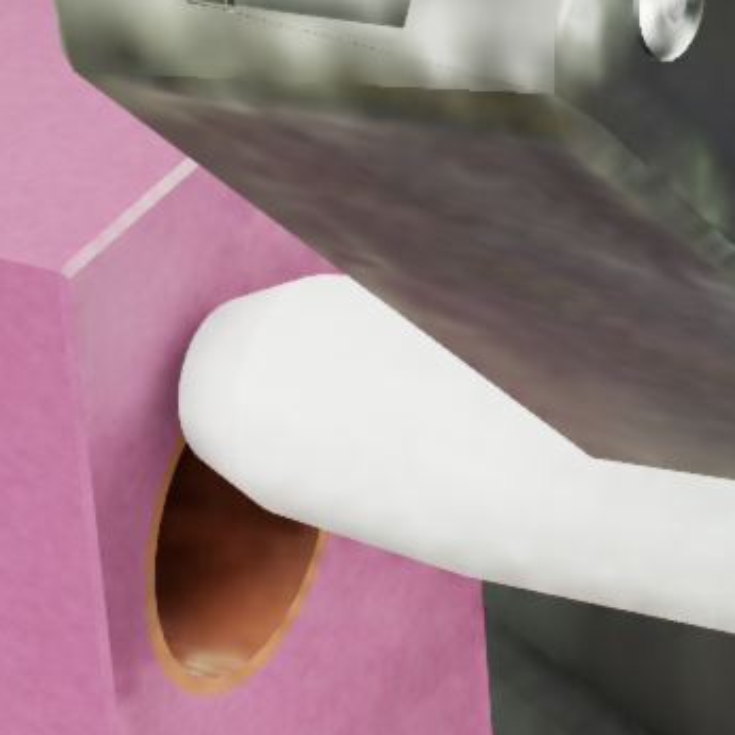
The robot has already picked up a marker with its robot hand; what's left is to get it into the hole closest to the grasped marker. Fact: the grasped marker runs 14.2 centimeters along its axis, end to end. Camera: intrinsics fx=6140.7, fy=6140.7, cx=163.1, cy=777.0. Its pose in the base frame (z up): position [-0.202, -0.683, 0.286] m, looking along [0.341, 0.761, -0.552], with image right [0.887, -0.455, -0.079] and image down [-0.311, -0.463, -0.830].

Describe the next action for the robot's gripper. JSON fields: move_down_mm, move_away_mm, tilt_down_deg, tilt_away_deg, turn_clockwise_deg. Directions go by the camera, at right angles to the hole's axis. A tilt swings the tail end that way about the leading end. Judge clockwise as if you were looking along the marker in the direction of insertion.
{"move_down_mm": 8.2, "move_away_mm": 9.3, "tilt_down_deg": 3, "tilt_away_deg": 4, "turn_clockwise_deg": 0}
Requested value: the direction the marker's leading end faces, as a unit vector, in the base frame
[-0.50, 0.86, -0.08]
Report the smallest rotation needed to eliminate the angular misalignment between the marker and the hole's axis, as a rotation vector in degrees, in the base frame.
[4, 2, 1]
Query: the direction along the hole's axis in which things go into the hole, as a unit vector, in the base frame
[-0.52, 0.85, 0.00]
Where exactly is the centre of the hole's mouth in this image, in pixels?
(243, 518)
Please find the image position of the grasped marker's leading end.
(221, 380)
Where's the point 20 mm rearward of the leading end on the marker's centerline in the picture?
(493, 428)
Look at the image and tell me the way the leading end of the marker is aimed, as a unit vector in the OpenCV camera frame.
[-0.83, -0.18, 0.53]
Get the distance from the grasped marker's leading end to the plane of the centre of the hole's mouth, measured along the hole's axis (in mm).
1.0 mm
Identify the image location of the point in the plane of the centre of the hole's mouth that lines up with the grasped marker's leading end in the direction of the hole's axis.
(206, 376)
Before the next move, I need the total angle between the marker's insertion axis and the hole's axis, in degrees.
5°
